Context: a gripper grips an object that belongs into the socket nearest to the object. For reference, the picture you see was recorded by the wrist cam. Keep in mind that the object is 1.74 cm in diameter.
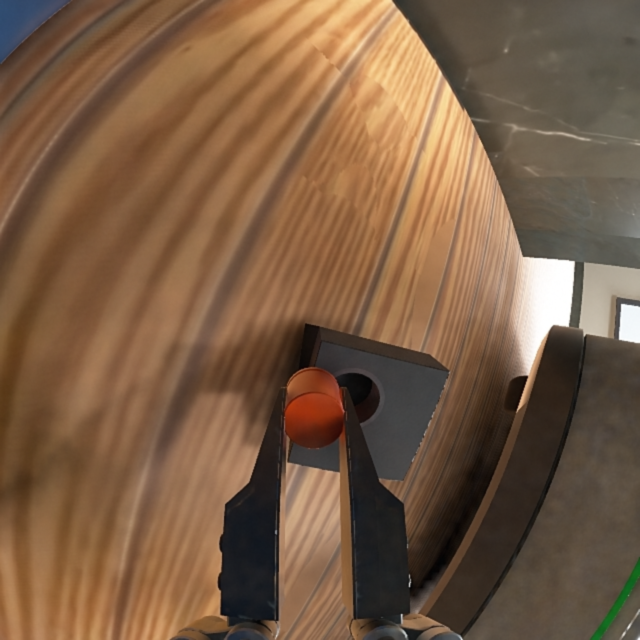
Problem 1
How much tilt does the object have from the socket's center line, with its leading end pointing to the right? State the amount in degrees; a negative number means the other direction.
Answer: -1.4

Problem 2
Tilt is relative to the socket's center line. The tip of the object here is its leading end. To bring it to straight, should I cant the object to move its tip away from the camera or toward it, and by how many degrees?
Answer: Tip toward the camera, 5.0°

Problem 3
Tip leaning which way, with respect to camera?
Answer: Away from the camera.

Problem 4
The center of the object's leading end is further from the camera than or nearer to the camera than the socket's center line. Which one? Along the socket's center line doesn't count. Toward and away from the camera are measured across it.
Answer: Nearer

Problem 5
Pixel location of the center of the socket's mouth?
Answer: (351, 400)

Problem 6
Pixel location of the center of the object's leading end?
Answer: (312, 392)

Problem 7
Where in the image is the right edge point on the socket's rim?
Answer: (379, 395)

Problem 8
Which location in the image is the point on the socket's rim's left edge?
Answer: (321, 404)

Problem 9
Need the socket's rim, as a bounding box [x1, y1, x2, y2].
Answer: [321, 372, 379, 425]

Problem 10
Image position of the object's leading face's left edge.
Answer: (286, 396)

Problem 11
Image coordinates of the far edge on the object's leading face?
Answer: (316, 416)

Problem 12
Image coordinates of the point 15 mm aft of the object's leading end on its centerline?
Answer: (313, 409)

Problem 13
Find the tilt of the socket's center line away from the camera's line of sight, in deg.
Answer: 26.0

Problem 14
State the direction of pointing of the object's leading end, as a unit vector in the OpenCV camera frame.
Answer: [-0.04, -0.09, 1.00]

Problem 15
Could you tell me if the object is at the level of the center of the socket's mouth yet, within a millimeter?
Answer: Yes

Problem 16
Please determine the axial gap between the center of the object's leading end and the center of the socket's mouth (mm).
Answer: 1

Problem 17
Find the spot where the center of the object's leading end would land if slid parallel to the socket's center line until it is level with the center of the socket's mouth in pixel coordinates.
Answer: (312, 391)

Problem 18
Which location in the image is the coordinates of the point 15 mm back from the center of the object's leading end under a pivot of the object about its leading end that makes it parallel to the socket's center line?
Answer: (312, 413)

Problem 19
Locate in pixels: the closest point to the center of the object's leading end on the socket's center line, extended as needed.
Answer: (351, 401)

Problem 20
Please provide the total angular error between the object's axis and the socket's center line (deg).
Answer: 5.2
